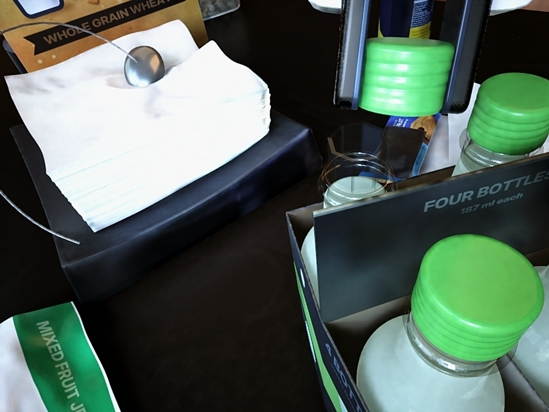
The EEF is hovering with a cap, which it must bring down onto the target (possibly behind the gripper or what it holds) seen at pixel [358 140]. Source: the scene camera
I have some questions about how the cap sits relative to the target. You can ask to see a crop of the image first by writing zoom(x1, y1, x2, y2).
zoom(230, 10, 470, 250)
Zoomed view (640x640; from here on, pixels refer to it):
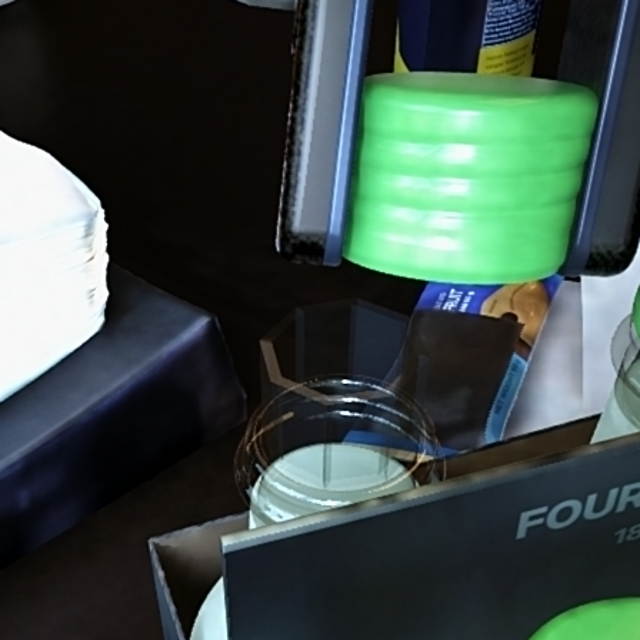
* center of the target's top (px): (343, 348)
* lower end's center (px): (445, 254)
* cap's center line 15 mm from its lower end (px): (469, 110)
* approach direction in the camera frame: [0.12, 0.66, 0.74]
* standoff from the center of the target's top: 0.0120 m
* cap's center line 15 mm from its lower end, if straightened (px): (461, 127)
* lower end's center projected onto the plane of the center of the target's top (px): (434, 339)

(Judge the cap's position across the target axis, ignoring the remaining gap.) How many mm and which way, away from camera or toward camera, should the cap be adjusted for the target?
2.6 mm toward the camera.

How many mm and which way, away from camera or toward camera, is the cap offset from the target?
2.6 mm away from the camera.

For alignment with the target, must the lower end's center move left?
yes

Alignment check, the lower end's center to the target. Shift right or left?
left

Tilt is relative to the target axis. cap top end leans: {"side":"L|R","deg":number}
{"side":"R","deg":3}

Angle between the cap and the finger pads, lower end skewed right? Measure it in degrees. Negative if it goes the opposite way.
0

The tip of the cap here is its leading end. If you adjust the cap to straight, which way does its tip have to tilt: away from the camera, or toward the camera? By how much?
Away from the camera, 21 degrees
